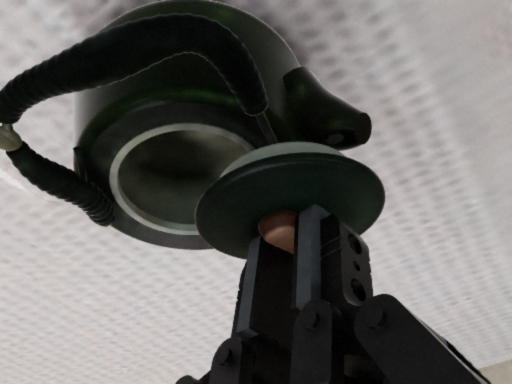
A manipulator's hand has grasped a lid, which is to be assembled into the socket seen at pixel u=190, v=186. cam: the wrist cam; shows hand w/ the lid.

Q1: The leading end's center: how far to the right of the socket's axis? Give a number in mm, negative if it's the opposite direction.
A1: 33.4
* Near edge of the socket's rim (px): (182, 130)
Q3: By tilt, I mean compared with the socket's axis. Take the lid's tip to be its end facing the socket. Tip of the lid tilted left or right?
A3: Left
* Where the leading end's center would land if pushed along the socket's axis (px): (280, 155)
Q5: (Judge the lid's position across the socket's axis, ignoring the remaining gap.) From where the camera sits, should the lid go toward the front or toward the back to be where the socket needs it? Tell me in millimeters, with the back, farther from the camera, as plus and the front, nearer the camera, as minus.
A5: +13.4 mm
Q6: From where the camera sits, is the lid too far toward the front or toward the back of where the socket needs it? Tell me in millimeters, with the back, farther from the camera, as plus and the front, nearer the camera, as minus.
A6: -13.4 mm
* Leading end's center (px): (285, 185)
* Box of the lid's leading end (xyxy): [215, 139, 354, 221]
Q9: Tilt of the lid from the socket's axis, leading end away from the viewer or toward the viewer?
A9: Toward
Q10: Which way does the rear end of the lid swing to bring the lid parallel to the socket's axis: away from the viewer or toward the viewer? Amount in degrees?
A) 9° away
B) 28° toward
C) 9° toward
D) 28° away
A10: C
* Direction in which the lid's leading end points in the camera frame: [-0.10, -0.82, 0.56]
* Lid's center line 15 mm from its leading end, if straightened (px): (290, 219)
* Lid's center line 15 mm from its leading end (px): (291, 223)
